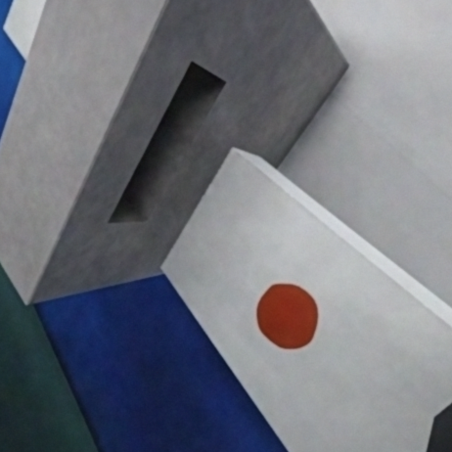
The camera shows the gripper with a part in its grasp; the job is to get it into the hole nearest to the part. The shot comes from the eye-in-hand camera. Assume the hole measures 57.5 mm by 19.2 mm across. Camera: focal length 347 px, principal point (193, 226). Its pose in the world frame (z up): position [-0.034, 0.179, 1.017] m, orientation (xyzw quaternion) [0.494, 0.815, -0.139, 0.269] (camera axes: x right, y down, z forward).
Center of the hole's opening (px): (165, 154)
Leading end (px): (208, 214)
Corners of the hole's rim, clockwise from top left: (191, 61), (226, 82), (146, 221), (107, 223)
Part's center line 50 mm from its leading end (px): (302, 315)
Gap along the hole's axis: 14.5 mm
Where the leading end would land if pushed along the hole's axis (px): (183, 191)
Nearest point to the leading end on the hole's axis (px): (193, 179)
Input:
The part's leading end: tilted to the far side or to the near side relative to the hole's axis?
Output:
Far side
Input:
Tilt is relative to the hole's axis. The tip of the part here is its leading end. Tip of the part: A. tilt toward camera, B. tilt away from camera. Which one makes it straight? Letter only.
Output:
A
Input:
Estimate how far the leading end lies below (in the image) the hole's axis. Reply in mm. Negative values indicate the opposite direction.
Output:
5.3
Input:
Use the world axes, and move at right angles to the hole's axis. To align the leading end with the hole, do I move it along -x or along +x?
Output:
-x
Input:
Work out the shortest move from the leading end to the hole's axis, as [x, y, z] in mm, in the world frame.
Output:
[-13.6, 2.7, 21.6]
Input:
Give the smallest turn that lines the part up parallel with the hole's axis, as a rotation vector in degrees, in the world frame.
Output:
[-10, 2, -1]
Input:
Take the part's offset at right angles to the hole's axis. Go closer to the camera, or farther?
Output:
Closer.
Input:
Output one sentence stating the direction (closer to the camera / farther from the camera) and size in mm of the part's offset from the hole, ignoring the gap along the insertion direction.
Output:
The part is 25.1 mm farther from the camera.
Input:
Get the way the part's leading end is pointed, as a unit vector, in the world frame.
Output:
[-0.18, -0.97, -0.18]
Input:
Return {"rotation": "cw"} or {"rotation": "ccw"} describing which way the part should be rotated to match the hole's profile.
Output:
{"rotation": "cw"}
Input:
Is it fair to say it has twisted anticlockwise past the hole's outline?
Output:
Yes
